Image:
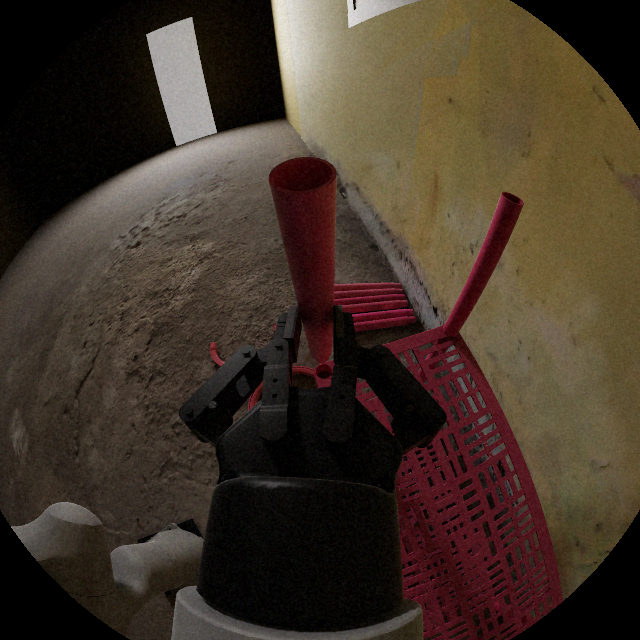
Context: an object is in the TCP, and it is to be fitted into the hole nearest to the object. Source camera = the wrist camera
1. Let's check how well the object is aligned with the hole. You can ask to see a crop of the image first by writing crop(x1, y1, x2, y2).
crop(270, 320, 370, 420)
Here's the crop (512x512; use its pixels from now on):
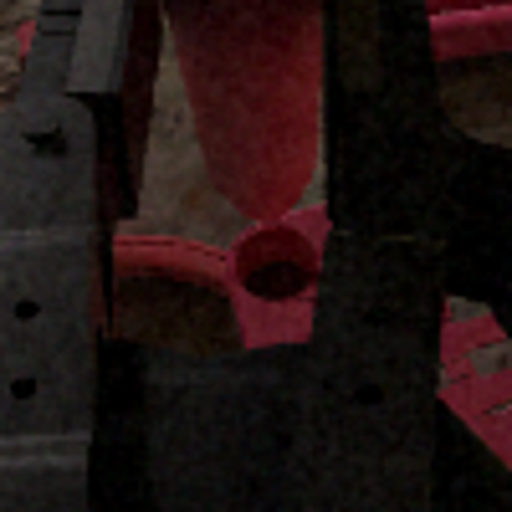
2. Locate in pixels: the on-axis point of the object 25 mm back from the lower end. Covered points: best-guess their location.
[260, 154]
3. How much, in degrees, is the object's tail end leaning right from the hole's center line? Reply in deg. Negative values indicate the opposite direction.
1
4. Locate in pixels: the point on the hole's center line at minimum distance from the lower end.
[266, 203]
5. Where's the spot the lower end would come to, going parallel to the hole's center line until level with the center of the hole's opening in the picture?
[272, 245]
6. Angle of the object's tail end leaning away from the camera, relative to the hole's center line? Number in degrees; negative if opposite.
-13
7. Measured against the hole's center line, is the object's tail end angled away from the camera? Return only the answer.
no
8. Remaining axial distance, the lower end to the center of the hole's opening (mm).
Can't tell exactly at this size: about 16 to 51 mm. A closer look would help.
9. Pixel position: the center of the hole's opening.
[275, 263]
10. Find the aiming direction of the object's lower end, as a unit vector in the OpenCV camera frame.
[0.03, 0.39, 0.92]
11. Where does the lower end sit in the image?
[263, 184]
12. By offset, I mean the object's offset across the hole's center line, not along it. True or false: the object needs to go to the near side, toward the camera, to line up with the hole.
True
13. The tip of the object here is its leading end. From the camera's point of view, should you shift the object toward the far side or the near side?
The near side
